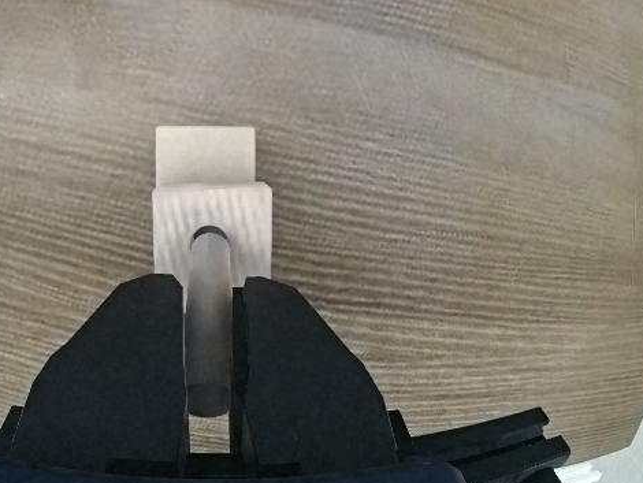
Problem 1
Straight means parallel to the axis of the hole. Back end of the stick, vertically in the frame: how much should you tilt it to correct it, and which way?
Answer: 18°, up
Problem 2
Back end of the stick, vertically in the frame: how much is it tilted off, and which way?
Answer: 18°, down
